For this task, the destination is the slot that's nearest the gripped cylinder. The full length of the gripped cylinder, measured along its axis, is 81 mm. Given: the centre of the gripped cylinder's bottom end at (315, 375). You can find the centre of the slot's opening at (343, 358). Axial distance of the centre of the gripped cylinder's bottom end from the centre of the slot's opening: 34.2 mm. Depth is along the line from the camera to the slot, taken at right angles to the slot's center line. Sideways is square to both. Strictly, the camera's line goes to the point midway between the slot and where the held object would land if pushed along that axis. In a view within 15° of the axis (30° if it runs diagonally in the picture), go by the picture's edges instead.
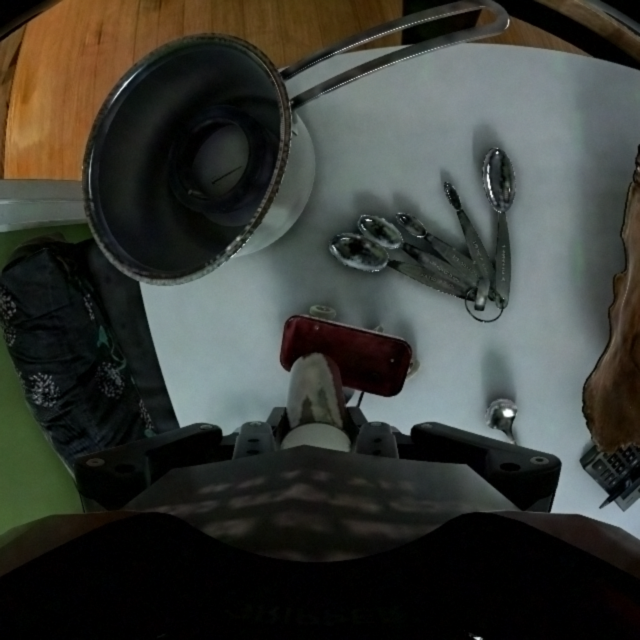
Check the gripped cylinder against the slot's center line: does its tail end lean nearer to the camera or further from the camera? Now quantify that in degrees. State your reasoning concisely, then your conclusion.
Leading end at (315, 375)
50 mm back along its center line: (315, 415)
If it were straight, that would be at (292, 415)
The difference has a component of 8.1 px nearer to the camera
At about 1.53 px/mm, that's 8.1 / 1.53 = 5.3 mm
Its tail end leans asin(5.3 / 50) = 6° that way, so its leading end points further from the camera
Answer: nearer, 6°

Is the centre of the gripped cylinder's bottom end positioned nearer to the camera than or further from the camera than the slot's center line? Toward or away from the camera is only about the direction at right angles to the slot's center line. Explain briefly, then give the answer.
Leading end at (315, 375), slot at (343, 358)
Gap along the axis ≈ 34.2 mm
Pushed straight in, it lands at (325, 356)
Its miss has a component of 6.4 px further from the camera
Scale that way ≈ 1.21 px/mm
Offset = 6.4 / 1.21 = 5.3 mm
Answer: further

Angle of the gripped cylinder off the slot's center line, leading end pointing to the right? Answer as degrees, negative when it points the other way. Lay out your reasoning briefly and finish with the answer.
Leading end at (315, 375)
50 mm back along its center line: (315, 415)
If it were straight, that would be at (292, 415)
The difference has a component of 20.9 px to the right
At about 1.92 px/mm, that's 20.9 / 1.92 = 10.9 mm
Its tail end leans asin(10.9 / 50) = 13° that way, so its leading end points to the left
Answer: -13
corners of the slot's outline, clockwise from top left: (287, 315), (412, 345), (396, 397), (280, 368)
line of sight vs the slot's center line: 24°
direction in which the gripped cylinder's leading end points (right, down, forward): [-0.02, -0.26, 0.97]
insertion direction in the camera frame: [0.22, -0.26, 0.94]
